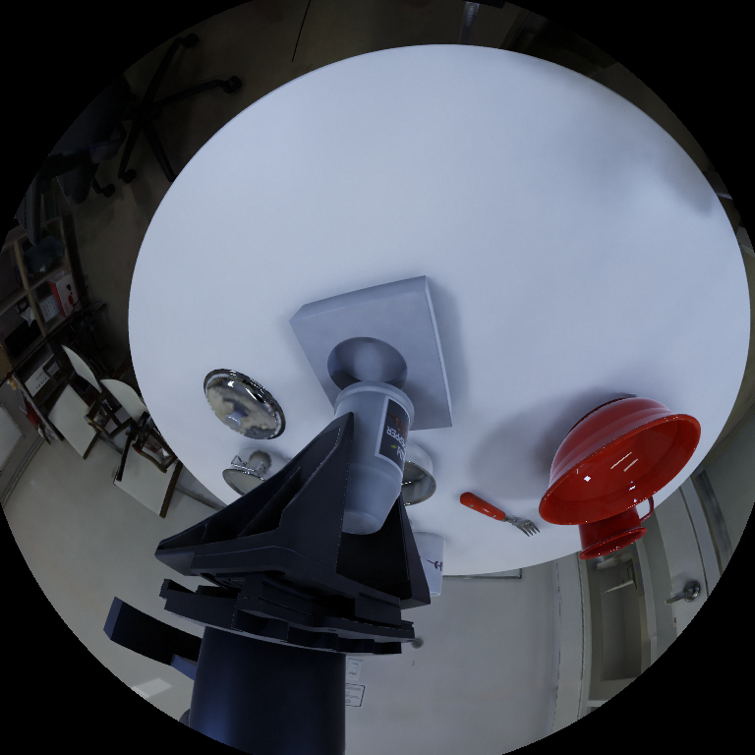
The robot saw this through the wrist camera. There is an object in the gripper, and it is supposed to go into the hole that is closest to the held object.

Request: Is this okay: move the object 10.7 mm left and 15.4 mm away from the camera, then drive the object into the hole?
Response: Not yet. That move goes the wrong way. Swing the object's tail end 3.8° away from the camera, pivoting on its leading end. Shift the object 10.7 mm left and 15.4 mm towards the camera. Then guide it straight in.

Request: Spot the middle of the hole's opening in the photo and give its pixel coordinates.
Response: (366, 371)

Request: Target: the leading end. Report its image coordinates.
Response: (374, 410)

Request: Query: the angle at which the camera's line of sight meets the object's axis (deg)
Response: 43.4°

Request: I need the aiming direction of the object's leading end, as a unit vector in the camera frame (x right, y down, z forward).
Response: [0.14, -0.58, 0.80]

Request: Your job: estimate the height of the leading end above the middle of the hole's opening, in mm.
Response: 14.7 mm

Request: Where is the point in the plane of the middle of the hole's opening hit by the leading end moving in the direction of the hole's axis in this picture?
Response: (378, 393)

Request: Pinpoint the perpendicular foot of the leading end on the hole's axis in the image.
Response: (361, 387)

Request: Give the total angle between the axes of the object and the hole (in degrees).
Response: 3.8°
